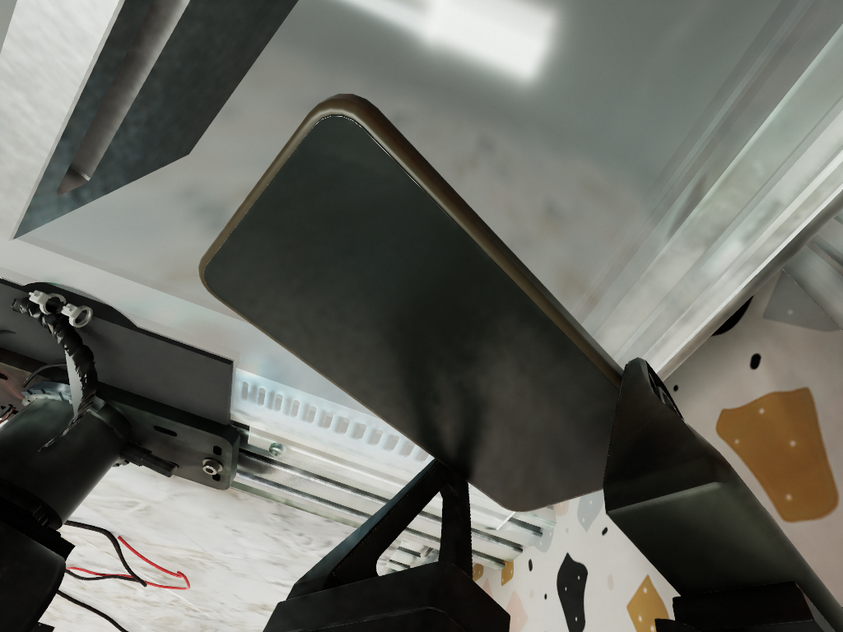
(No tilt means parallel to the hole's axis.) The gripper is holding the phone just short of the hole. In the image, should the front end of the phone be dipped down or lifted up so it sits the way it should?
up

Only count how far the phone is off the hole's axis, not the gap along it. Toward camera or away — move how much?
6 mm toward the camera.

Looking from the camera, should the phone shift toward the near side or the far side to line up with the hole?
Near side
